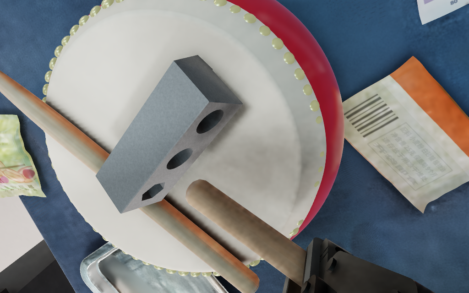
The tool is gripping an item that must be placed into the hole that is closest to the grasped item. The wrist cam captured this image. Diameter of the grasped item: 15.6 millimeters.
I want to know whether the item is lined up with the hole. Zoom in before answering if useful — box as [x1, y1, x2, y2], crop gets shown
[120, 80, 290, 250]
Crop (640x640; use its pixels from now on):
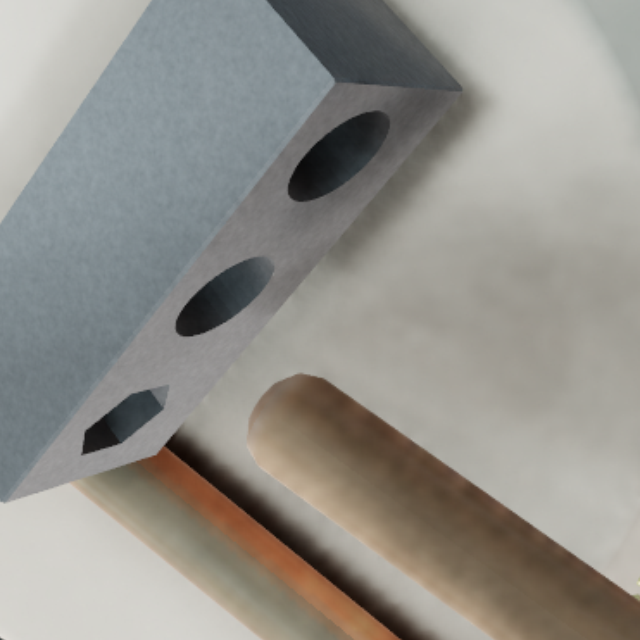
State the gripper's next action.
Swing the item's rear end 16° left, pivoting on its leading end. Shift the item 5 mm right and 3 mm to the near side. Then push it straight in.
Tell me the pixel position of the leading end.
(265, 403)
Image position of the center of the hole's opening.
(225, 296)
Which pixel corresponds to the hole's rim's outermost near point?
(212, 278)
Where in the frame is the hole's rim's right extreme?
(273, 260)
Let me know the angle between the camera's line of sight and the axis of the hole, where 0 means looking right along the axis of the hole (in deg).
69
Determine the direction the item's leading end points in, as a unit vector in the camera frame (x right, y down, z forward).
[-0.81, -0.53, 0.23]
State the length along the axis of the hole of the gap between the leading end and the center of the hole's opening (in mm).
16
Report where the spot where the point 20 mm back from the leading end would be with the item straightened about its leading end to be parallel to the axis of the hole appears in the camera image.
(348, 512)
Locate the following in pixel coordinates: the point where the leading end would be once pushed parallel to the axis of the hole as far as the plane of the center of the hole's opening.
(204, 322)
